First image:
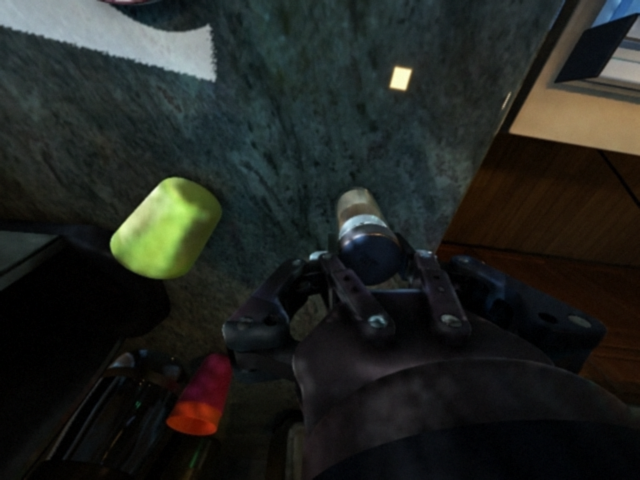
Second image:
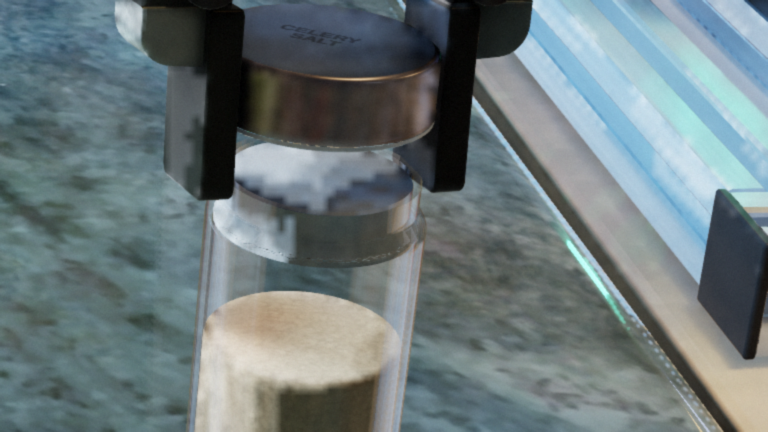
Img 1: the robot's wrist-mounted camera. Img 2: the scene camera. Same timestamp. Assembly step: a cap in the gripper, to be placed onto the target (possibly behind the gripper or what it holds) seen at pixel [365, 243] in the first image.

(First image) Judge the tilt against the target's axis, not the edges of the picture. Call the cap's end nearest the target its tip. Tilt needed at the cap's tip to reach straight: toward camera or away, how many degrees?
Toward, 2°
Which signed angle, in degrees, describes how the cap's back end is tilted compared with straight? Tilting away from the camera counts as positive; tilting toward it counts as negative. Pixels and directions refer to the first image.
-2°
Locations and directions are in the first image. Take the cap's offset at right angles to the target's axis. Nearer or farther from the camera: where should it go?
farther
